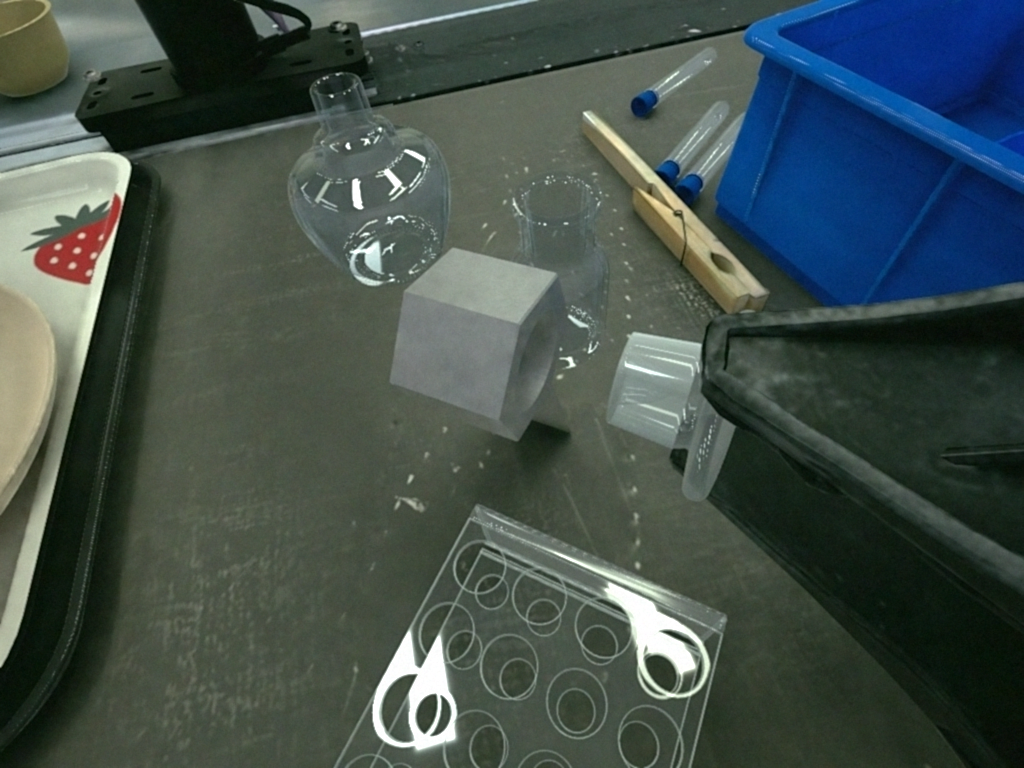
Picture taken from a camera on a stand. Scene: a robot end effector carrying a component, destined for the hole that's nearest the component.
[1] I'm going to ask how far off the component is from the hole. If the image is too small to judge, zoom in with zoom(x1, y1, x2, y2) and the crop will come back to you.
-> zoom(410, 150, 780, 520)
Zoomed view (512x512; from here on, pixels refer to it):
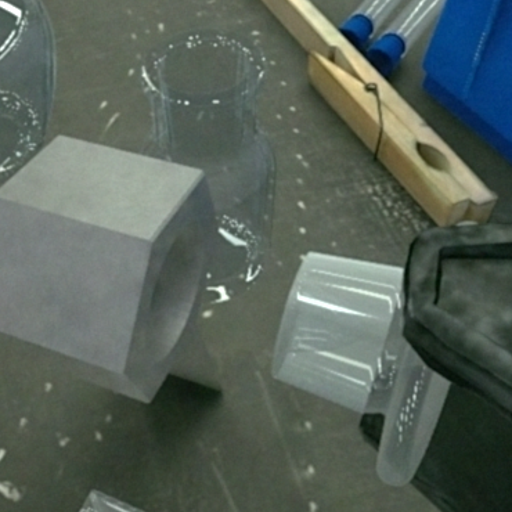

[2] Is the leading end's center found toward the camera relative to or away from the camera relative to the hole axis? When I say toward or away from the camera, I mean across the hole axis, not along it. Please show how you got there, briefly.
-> Leading end at (292, 315), hole at (176, 292)
Gap along the axis ≈ 24.1 mm
Pushed straight in, it lands at (149, 272)
Its miss has a component of 32.0 px toward the camera
Scale that way ≈ 1.71 px/mm
Offset = 32.0 / 1.71 = 18.7 mm
Final answer: Toward

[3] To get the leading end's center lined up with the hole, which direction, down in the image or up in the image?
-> Down

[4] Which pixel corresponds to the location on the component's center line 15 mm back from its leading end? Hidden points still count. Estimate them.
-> (391, 343)

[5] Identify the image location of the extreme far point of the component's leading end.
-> (299, 318)

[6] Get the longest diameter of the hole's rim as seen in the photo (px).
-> 148 px

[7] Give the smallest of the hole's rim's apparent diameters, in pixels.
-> 42 px
